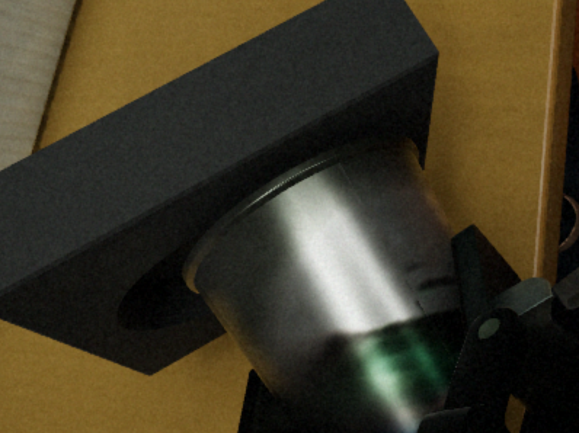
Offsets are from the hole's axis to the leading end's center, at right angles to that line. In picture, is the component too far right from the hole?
Yes
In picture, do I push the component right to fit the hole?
No
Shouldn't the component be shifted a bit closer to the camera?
No
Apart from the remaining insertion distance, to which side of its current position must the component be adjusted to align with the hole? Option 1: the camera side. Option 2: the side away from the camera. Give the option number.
2
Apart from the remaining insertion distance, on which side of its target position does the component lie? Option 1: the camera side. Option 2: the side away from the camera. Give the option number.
1
